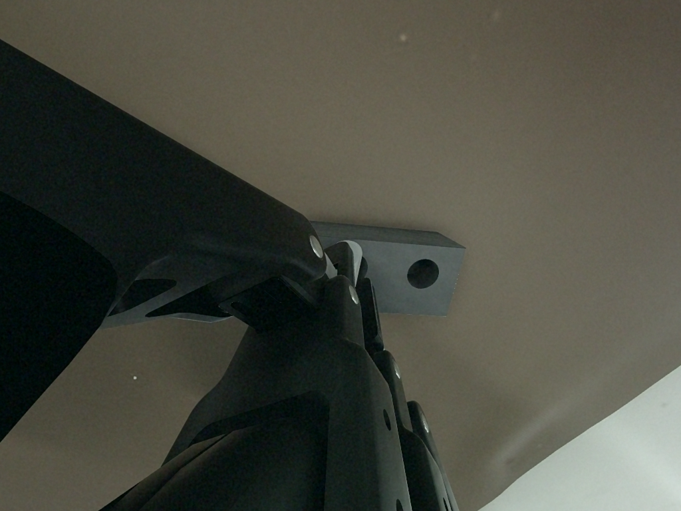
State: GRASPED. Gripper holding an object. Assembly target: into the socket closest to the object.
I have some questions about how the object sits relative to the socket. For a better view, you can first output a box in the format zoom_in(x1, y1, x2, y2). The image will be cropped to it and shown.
zoom_in(300, 200, 410, 310)
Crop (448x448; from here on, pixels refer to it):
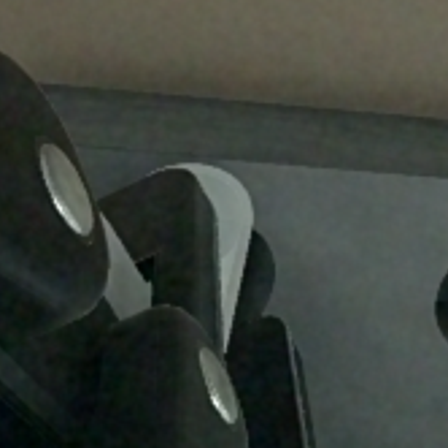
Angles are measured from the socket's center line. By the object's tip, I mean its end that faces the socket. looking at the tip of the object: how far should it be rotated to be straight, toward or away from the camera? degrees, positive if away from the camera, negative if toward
+6°
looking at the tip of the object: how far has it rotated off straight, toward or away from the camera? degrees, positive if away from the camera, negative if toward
-6°
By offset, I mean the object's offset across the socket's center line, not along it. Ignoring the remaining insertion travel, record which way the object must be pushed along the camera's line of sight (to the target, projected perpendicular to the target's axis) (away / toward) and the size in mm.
Away, 10.4 mm
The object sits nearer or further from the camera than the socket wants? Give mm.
Nearer, 10.4 mm.
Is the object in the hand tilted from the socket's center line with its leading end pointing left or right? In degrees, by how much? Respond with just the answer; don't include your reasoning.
15° right
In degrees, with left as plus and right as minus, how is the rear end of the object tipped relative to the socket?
+15°
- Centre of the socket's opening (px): x=210, y=280
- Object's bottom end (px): x=191, y=218
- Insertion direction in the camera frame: [-0.06, -0.33, 0.94]
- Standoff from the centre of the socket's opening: 3.4 mm
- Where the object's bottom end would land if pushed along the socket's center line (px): x=189, y=209
